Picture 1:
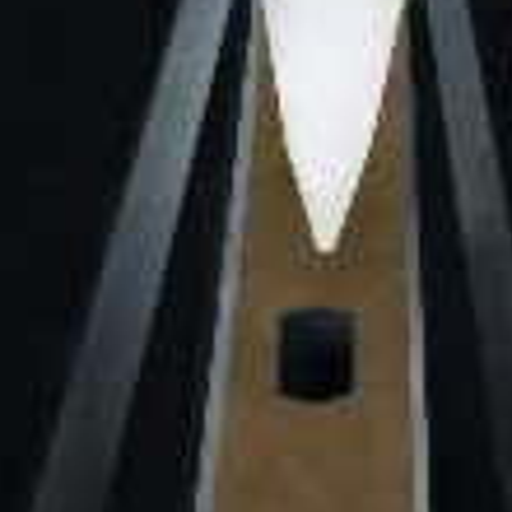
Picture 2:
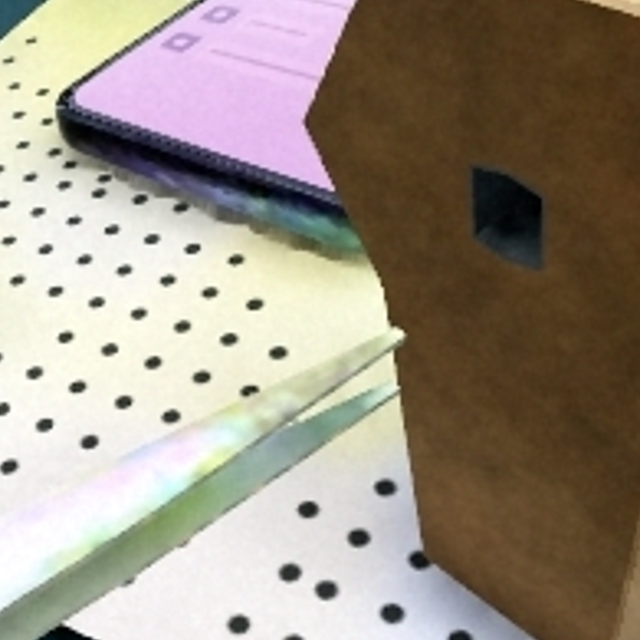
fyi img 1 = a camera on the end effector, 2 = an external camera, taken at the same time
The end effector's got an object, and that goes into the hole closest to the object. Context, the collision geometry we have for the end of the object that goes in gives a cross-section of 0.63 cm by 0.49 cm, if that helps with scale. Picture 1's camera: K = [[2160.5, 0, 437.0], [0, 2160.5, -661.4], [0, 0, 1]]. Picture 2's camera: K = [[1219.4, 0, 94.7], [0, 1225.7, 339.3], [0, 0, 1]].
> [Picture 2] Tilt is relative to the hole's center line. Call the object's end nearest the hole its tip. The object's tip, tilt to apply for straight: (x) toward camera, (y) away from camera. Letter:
x
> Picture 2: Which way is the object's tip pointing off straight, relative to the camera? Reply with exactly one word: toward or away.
away
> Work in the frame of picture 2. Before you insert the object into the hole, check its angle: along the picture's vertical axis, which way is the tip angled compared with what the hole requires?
Down
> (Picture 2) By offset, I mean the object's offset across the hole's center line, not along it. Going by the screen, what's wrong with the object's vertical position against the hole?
It's low
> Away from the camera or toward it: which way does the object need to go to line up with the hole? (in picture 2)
toward
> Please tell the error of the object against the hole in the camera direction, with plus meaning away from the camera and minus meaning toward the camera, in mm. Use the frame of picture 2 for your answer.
+6 mm
